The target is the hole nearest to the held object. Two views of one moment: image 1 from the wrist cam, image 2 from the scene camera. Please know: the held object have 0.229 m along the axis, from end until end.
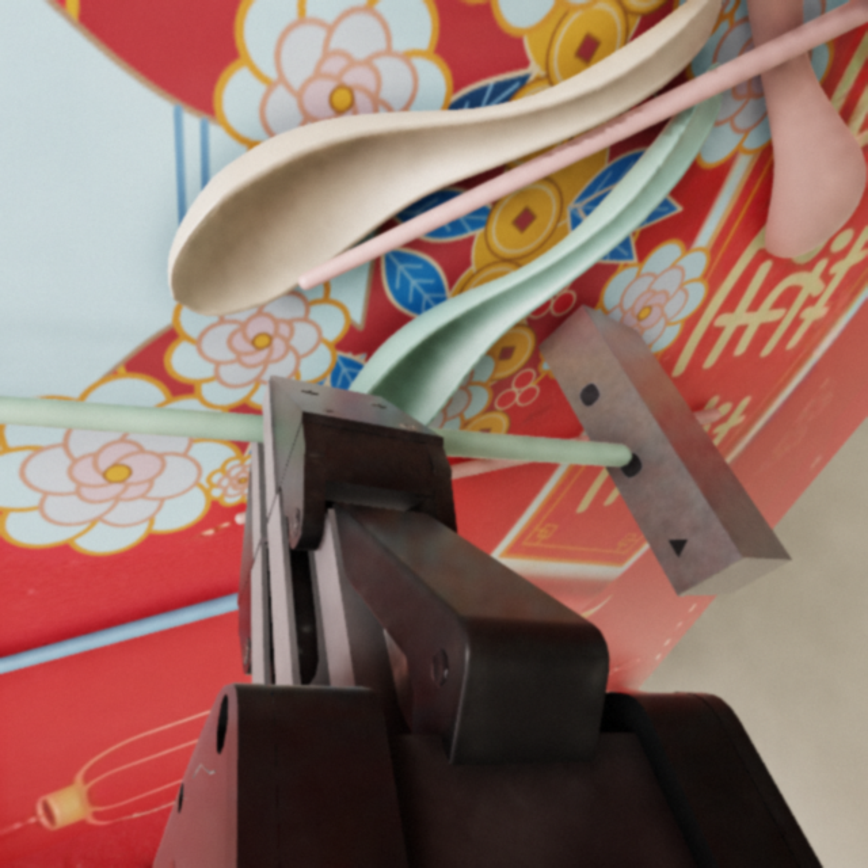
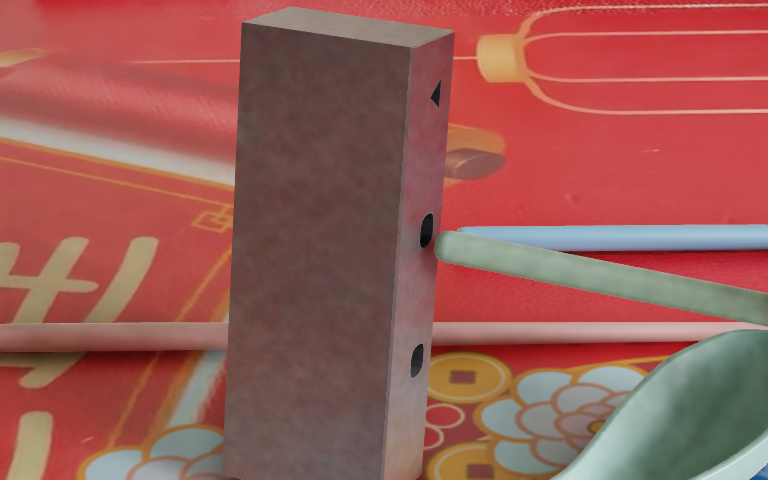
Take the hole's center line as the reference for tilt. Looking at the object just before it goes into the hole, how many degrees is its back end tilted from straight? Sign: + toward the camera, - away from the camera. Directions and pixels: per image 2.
-14°
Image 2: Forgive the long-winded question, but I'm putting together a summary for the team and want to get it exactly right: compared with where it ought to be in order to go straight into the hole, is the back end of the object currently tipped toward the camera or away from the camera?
Away
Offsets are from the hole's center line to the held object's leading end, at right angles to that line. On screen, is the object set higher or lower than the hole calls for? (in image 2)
lower
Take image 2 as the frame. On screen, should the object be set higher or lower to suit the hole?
higher
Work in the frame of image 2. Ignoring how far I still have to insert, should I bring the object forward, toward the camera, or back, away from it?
I should bring it back.
